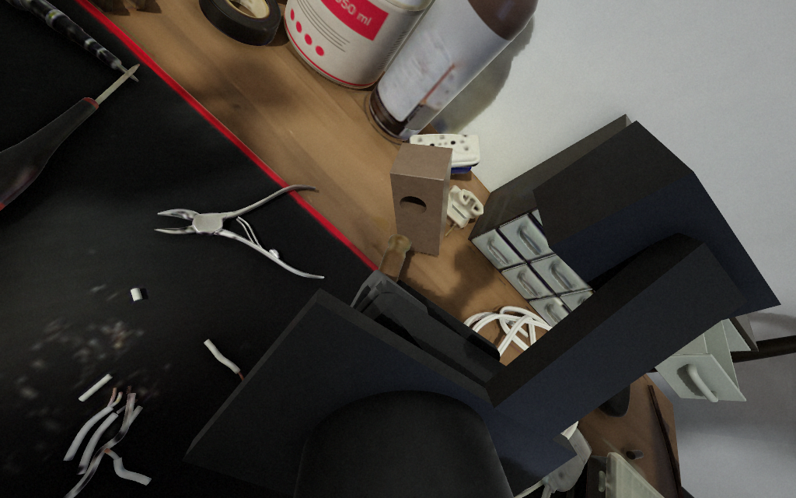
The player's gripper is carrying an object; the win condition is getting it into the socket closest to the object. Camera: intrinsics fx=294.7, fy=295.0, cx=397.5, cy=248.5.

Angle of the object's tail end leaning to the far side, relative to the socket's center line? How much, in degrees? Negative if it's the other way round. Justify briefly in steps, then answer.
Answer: If it were straight, the object would be seen about 56° from end-on
It's seen about 55° from end-on
Its tail end leans 56 - 55 = 1° to the near side, so its leading end points to the far side
=> -1

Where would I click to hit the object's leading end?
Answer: (401, 239)

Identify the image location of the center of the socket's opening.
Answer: (413, 205)

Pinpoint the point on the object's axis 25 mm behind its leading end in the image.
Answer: (390, 270)

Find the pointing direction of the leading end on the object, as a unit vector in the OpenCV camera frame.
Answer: [0.27, -0.80, 0.54]

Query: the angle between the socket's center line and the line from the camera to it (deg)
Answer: 49°

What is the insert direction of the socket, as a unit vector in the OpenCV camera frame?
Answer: [0.27, -0.80, 0.53]

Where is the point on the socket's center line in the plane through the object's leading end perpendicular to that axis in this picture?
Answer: (400, 241)

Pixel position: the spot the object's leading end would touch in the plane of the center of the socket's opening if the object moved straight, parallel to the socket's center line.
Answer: (413, 203)
